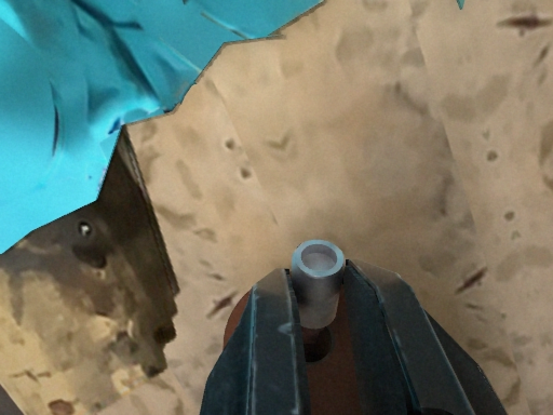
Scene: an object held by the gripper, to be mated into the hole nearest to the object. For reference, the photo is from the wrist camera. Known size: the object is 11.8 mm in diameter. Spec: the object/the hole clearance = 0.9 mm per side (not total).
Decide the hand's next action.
Tilt the object's tail end 5° nearer to the camera, pivoting on its leading end. Move the object 4.1 mm further from the camera. Then push it straight in.
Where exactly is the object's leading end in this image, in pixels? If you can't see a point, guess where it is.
(308, 342)
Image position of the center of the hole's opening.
(308, 339)
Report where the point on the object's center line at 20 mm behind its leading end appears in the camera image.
(313, 298)
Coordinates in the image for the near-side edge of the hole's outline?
(306, 362)
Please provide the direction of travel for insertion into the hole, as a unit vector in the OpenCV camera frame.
[0.00, 0.69, 0.72]
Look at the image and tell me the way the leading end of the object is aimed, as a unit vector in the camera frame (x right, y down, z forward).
[-0.02, 0.74, 0.67]
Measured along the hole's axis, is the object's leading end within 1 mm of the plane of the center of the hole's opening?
No
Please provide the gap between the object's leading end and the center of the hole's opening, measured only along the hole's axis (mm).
6.3
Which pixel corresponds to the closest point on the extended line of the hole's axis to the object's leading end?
(309, 329)
